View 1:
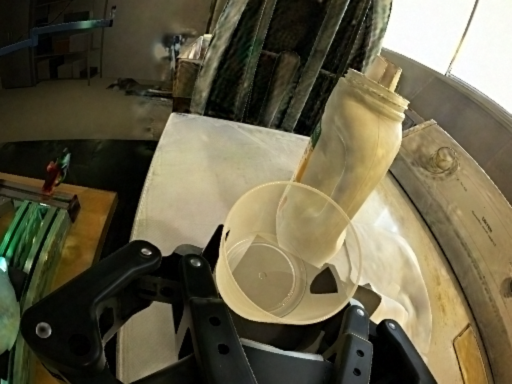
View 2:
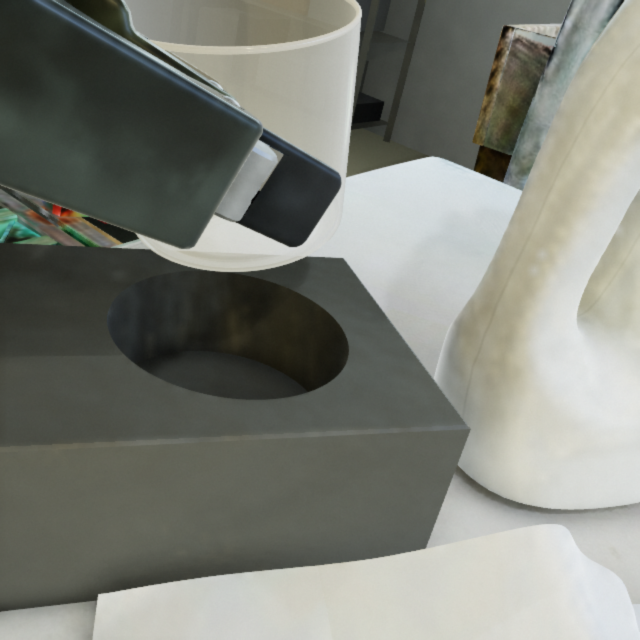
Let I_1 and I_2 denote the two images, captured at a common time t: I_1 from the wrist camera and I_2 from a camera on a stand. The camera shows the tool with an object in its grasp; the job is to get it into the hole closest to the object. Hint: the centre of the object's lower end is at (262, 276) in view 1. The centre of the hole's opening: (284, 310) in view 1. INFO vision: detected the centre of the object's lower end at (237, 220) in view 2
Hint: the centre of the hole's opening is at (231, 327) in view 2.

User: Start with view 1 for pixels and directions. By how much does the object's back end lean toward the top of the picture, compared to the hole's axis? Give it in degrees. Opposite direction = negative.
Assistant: -13
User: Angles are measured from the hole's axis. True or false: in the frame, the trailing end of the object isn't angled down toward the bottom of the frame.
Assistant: False
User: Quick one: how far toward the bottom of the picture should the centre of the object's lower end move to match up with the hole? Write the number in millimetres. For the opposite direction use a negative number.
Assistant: +16.9
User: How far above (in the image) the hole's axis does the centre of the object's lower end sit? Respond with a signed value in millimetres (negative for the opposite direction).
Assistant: +16.9
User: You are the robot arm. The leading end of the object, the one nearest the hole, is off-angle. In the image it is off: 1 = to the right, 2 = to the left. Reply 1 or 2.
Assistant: 1
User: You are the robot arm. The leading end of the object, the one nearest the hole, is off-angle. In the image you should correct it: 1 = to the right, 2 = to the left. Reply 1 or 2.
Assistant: 2
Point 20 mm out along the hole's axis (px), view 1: (296, 301)
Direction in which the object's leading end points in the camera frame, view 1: [-0.25, 0.55, 0.80]
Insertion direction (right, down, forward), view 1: [-0.28, 0.70, 0.65]
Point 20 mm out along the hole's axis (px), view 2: (243, 261)
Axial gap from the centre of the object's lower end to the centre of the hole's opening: 19.1 mm
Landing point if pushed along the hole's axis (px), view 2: (228, 278)
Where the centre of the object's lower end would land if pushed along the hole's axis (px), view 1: (253, 286)
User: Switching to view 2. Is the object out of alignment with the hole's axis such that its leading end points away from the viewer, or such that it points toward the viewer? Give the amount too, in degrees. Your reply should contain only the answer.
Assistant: Away, 7 degrees
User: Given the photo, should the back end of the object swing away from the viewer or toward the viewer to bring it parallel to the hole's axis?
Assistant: Away
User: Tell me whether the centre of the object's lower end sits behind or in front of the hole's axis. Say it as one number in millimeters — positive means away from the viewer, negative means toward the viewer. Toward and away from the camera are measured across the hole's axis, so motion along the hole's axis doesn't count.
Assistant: +28.0
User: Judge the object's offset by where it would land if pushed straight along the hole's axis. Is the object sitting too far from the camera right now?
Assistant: Yes
